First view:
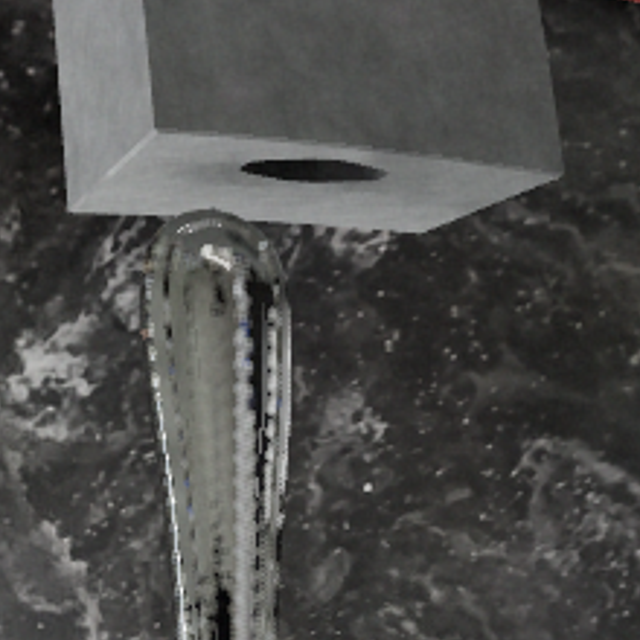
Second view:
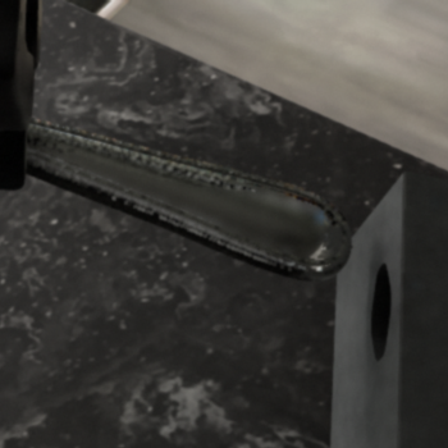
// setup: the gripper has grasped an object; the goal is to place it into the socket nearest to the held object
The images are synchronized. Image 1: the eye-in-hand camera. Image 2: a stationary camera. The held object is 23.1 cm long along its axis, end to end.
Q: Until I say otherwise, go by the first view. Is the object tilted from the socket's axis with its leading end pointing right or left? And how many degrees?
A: Right, 0.2 degrees
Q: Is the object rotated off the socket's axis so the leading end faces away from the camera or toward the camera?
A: Away
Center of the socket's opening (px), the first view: [315, 170]
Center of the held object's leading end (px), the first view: [209, 212]
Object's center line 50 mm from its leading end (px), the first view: [226, 555]
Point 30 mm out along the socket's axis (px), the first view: [331, 370]
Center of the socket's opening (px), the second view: [380, 311]
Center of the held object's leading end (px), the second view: [349, 249]
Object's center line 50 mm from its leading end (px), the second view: [140, 182]
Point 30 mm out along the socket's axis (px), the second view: [249, 286]
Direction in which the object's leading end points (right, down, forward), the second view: [0.91, 0.29, 0.31]
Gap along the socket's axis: 6 mm
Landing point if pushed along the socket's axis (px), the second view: [376, 255]
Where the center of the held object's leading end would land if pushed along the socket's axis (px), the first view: [206, 170]
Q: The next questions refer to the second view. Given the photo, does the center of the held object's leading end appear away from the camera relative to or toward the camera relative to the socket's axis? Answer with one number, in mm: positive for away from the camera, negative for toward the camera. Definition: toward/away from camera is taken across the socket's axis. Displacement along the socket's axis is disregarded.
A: 11
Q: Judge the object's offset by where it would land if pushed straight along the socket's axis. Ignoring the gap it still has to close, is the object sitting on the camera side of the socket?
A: No
